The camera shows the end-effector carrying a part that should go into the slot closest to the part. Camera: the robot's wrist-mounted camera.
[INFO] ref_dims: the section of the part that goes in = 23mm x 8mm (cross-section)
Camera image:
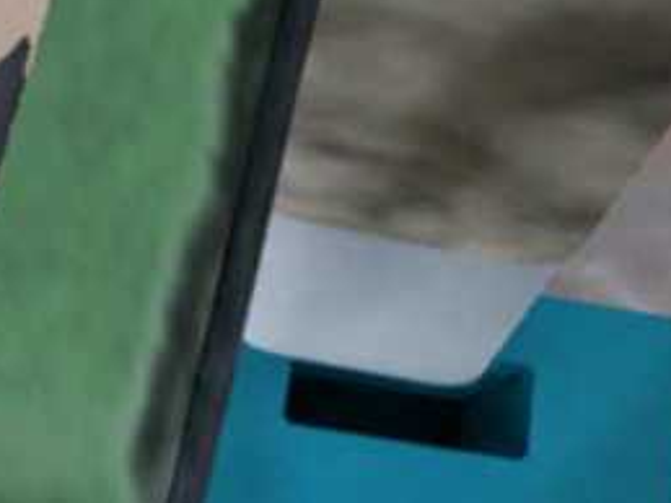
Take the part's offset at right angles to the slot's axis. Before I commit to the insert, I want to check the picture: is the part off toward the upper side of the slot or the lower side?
It's off toward the upper side in the picture.
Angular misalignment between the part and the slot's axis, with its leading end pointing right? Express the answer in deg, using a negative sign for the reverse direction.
3
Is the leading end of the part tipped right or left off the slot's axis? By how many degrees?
3 deg right
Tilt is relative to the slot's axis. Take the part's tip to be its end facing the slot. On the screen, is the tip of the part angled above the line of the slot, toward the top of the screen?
No
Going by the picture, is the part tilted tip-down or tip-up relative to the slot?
tip-down
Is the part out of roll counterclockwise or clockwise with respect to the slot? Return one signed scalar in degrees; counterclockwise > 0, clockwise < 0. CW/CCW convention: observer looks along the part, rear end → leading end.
-2
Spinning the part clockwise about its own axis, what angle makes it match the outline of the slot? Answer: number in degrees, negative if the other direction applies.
-2
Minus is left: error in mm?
-5.7 mm
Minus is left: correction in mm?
5.7 mm
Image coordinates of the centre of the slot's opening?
(411, 393)
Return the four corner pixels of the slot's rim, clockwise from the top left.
(296, 325), (535, 365), (527, 462), (281, 422)
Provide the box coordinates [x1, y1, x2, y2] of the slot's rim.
[281, 325, 535, 462]
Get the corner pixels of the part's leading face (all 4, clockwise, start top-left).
(264, 266), (467, 306), (456, 390), (247, 349)
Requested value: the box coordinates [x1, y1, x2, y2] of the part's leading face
[247, 266, 467, 390]
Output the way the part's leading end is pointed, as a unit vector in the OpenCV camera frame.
[-0.12, 0.51, 0.85]
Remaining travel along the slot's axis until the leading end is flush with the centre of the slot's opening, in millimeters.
Unclear from nearly end-on: probably 0 to 11 mm. A side view would help.
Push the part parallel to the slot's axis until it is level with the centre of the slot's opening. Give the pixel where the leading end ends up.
(353, 332)
